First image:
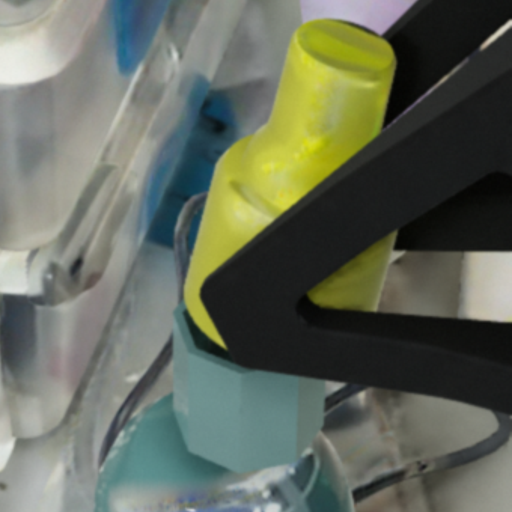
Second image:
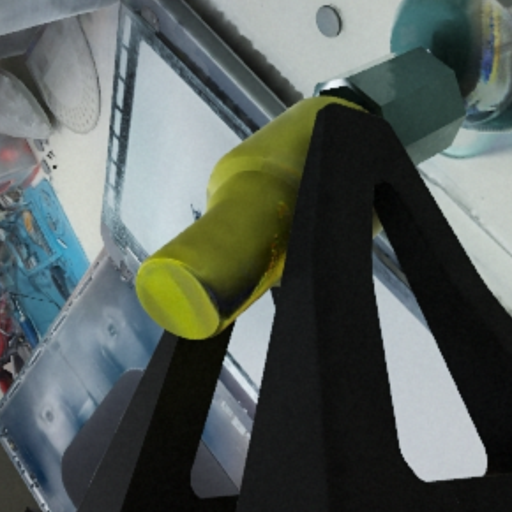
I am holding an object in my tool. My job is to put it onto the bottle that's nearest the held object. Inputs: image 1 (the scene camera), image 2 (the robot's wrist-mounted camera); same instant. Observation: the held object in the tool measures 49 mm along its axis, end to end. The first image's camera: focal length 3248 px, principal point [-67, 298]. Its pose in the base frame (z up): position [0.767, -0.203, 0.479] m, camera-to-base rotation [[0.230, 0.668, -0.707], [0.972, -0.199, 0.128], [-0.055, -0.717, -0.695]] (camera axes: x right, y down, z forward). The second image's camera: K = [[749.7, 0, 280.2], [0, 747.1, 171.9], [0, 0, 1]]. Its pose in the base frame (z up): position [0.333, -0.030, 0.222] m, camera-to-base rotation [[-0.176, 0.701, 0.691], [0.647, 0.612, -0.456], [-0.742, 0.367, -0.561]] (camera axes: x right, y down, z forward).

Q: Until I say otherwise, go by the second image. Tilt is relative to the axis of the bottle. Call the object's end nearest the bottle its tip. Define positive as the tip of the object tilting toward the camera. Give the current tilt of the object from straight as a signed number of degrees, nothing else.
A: -10.8

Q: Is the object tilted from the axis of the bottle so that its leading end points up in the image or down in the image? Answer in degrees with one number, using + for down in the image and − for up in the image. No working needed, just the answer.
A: -8.4

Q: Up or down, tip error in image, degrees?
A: Up 8.4°

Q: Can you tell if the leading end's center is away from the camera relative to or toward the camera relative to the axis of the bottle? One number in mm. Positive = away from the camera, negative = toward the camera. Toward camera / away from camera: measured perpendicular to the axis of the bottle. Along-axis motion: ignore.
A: 1.3

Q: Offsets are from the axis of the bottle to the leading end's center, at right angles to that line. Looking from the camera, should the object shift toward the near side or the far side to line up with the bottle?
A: Near side

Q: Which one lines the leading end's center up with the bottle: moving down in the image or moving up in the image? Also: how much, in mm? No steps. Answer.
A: up, 4.4 mm
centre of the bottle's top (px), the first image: [249, 318]
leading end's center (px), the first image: [275, 314]
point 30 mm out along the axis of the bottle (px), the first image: [252, 173]
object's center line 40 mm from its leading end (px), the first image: [333, 96]
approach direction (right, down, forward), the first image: [0.06, 0.72, 0.70]
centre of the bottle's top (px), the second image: [348, 134]
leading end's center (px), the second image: [342, 162]
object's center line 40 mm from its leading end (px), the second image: [213, 271]
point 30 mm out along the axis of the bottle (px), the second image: [228, 192]
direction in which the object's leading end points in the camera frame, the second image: [0.56, -0.44, 0.70]
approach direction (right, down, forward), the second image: [0.74, -0.37, 0.56]
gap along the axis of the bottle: 3.4 mm
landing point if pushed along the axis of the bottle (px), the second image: [354, 156]
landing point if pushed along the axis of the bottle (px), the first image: [275, 330]

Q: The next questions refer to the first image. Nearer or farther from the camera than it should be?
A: nearer

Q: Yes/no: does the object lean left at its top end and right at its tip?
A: no

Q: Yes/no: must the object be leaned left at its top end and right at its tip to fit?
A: yes
